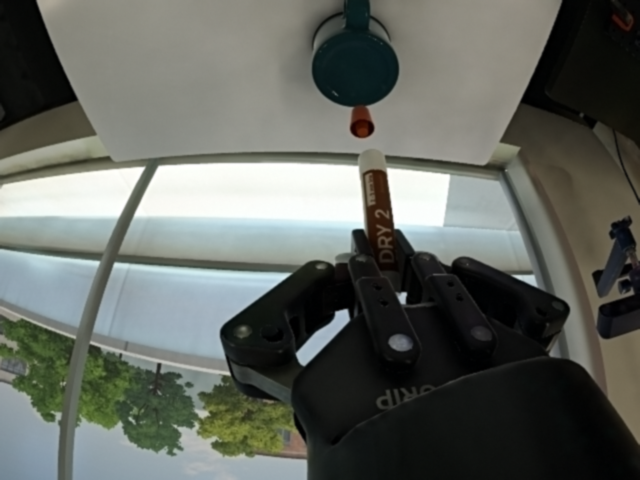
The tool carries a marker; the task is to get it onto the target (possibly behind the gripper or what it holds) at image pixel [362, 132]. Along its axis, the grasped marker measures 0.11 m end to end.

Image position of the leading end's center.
(371,157)
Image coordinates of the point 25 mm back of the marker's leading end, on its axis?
(375,188)
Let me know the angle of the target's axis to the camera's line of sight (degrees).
37
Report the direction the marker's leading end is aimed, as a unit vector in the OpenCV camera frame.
[0.00, -0.91, 0.42]
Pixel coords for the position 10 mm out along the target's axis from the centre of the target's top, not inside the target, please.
(363,140)
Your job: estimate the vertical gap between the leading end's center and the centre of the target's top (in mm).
33.3
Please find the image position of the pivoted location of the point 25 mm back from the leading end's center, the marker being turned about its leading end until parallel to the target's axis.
(374,185)
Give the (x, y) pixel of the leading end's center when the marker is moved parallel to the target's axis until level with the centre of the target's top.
(367,128)
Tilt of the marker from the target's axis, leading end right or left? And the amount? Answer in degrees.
1 degree left
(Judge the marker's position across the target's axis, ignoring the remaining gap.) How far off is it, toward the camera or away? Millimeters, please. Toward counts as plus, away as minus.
+3.7 mm
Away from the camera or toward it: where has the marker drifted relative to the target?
Toward it
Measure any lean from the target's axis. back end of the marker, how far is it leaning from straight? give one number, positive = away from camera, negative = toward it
+8°
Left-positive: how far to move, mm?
3.8 mm
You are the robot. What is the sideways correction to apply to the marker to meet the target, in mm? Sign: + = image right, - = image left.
-3.8 mm
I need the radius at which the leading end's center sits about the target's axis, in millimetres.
5.3
